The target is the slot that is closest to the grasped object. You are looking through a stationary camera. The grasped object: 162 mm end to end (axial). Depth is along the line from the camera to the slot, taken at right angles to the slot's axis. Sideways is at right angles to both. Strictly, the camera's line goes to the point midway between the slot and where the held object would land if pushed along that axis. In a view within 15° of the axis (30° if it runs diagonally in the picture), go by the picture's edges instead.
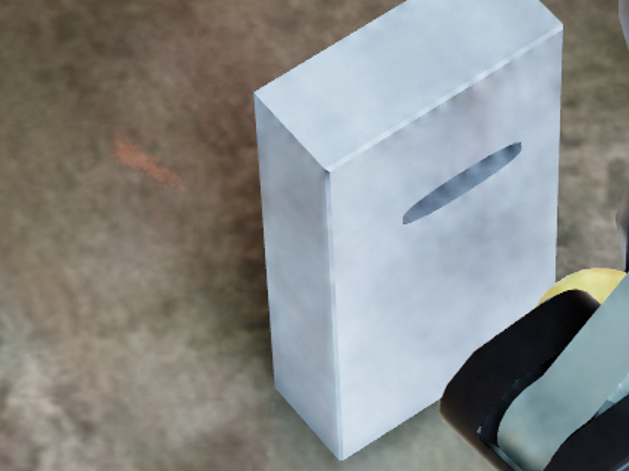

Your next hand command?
Swing the grasped object's tail end 3 degrees away from the camera, pivoting on its leading end. Shift the grasped object 4.6 mm away from the camera. Then push it straight in.
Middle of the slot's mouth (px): (462, 183)
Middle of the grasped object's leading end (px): (559, 282)
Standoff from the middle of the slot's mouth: 26.0 mm
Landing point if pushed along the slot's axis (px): (453, 172)
